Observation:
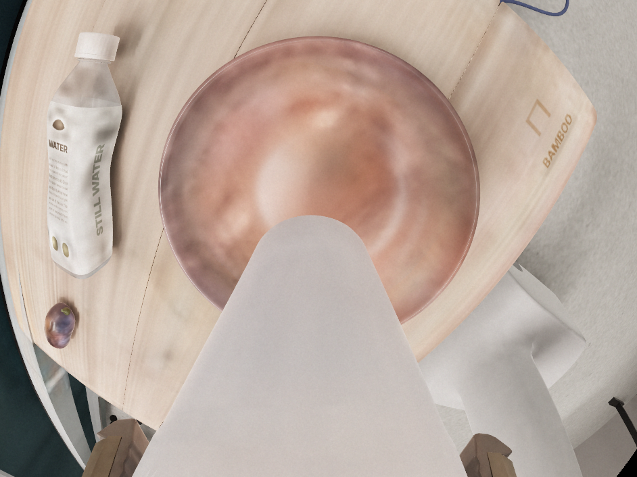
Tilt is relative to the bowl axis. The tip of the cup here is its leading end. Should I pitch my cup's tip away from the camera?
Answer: Yes.

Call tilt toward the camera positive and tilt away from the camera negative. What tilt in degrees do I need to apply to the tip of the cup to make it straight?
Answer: -11°

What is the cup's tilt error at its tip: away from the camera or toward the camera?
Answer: The tip is off by 11° toward the camera.

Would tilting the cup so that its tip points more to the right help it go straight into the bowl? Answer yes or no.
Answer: yes

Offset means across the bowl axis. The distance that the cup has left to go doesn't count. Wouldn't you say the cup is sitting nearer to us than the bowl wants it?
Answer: No
